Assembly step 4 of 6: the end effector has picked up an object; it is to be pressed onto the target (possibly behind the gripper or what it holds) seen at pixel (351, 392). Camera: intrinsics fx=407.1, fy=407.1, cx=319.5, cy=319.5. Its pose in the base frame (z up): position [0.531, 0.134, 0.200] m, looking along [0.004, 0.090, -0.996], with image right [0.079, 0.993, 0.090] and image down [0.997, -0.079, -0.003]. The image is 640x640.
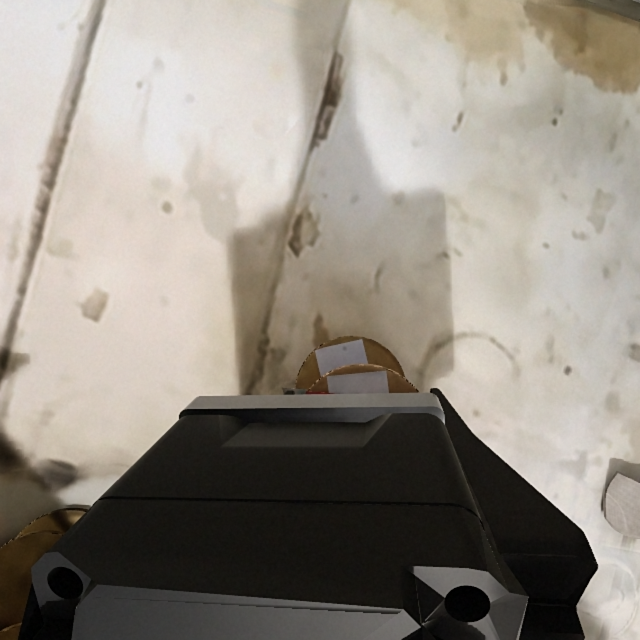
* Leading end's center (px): (363, 430)
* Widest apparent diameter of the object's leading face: 137 px
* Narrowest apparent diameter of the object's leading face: 129 px
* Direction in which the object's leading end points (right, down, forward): [0.13, -0.12, 0.98]
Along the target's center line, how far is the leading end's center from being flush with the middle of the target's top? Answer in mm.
Can't tell exactly when looking along the axis: roughly 26 to 47 mm. A side view would settle it.
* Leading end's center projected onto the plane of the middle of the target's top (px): (350, 412)
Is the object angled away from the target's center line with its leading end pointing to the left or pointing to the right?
Right
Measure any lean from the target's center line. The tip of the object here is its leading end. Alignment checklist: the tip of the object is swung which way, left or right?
right
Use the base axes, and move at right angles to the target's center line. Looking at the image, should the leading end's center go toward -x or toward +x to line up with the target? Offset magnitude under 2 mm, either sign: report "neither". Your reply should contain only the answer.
-x
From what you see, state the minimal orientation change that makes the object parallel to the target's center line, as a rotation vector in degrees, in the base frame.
[-13, -6, 0]
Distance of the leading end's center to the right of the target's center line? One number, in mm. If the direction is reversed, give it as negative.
-0.7
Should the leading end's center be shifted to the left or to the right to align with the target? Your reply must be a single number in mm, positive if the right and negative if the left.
0.7
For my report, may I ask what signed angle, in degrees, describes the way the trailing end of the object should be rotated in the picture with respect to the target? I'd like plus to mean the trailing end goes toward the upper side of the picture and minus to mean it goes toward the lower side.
+6.8°
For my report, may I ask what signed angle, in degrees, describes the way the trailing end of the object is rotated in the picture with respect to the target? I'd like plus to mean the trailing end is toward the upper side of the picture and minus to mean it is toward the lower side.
-6.8°
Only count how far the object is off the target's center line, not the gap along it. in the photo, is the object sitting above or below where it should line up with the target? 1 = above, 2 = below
2
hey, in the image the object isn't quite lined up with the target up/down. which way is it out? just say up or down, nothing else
down
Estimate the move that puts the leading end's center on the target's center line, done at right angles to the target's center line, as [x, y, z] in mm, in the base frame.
[-9.7, 1.4, 0.0]
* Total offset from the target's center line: 9.8 mm
